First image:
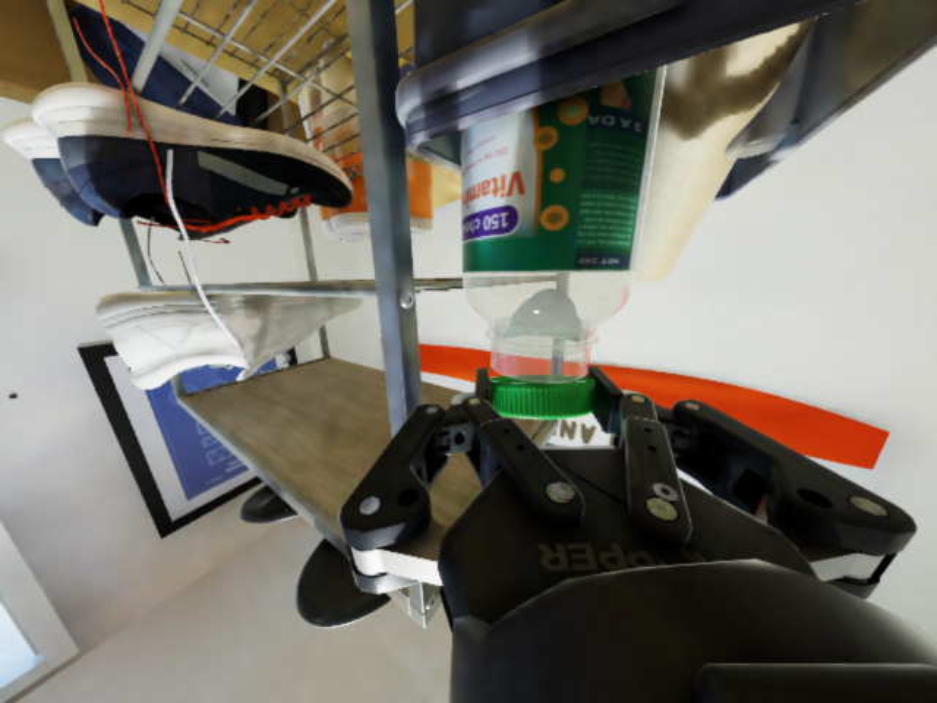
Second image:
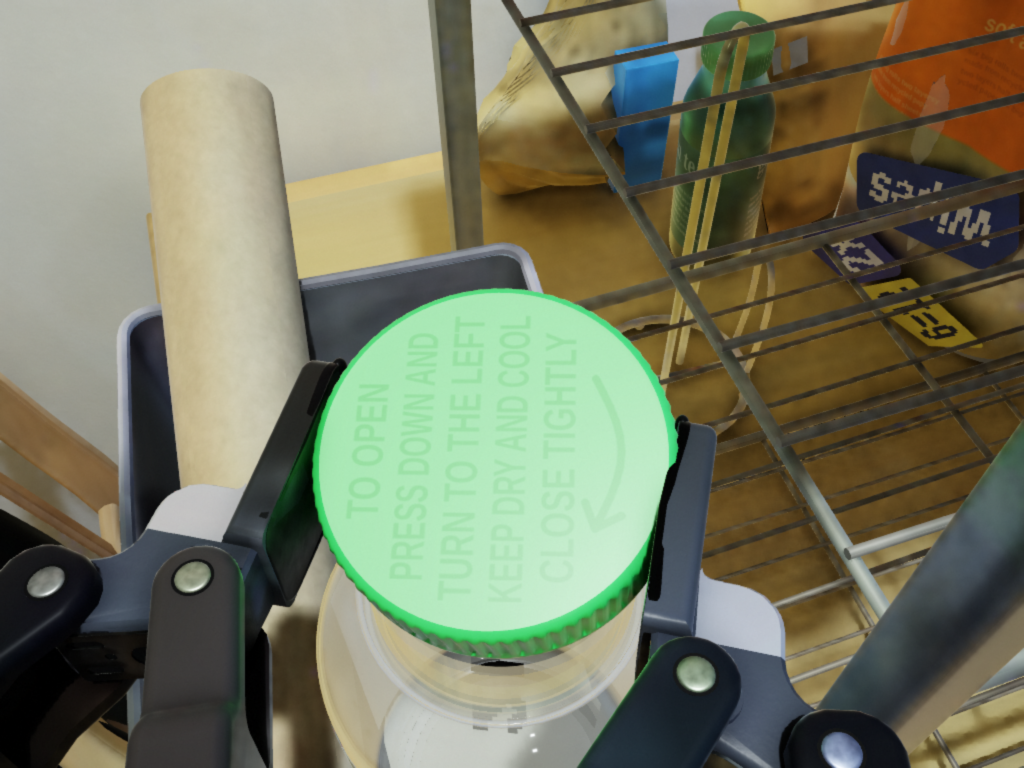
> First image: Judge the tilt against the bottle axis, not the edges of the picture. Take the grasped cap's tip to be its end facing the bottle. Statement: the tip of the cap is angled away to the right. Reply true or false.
false

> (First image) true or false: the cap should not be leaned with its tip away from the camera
true

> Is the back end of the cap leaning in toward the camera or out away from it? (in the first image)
toward

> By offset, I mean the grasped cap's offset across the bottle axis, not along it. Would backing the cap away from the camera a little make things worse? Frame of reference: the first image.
Yes

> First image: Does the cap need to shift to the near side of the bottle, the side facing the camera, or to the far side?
near
